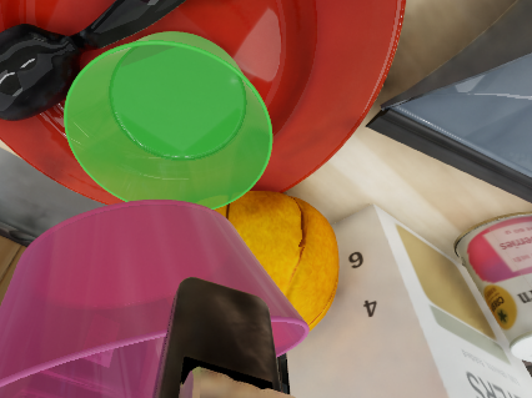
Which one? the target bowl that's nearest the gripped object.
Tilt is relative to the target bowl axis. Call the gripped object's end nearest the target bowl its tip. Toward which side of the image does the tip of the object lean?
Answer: Left
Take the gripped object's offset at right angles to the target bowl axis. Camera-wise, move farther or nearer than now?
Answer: Nearer
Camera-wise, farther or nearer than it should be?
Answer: Farther
